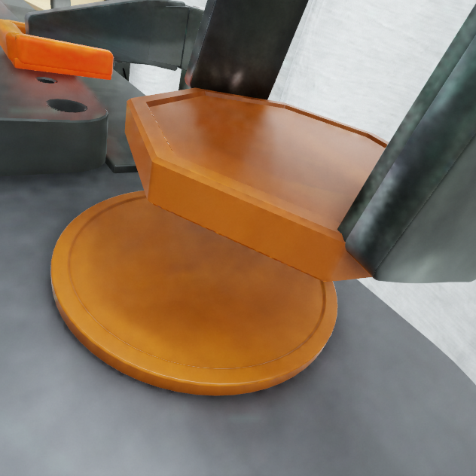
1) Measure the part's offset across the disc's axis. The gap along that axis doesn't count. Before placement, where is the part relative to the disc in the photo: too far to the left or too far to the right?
It's too far to the right.
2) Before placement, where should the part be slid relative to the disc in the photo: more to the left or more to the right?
It should be slid more to the left.
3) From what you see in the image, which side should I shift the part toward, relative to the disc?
The left
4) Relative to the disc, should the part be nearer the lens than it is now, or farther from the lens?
Nearer
